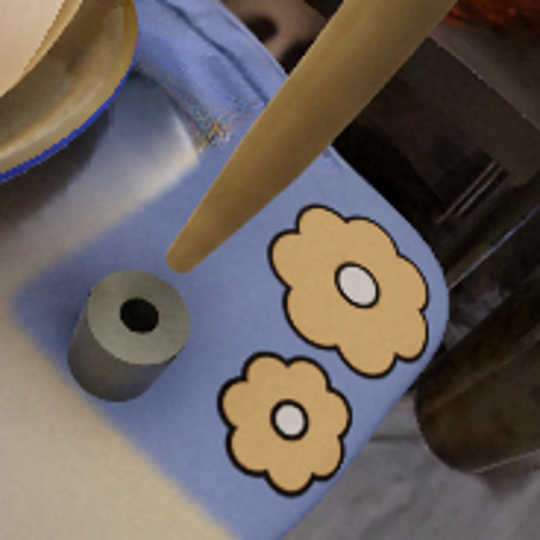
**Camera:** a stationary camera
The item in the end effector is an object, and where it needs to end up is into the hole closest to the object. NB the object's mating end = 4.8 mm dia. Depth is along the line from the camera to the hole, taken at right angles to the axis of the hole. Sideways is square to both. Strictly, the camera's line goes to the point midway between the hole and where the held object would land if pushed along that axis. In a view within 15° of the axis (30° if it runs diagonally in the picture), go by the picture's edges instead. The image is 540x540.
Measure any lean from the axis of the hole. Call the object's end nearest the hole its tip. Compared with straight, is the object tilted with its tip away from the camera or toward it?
It's tilted with its tip away from the camera.
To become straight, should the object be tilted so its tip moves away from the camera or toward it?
It should be tilted so its tip moves toward the camera.
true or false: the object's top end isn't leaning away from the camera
true
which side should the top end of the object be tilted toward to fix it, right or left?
left
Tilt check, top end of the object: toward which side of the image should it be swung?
Left
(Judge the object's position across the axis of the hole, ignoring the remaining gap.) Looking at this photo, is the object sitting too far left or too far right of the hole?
It's sitting too far right.
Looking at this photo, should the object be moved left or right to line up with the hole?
It should be moved left.
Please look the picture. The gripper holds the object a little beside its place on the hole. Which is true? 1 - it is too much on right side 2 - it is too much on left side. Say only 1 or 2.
1
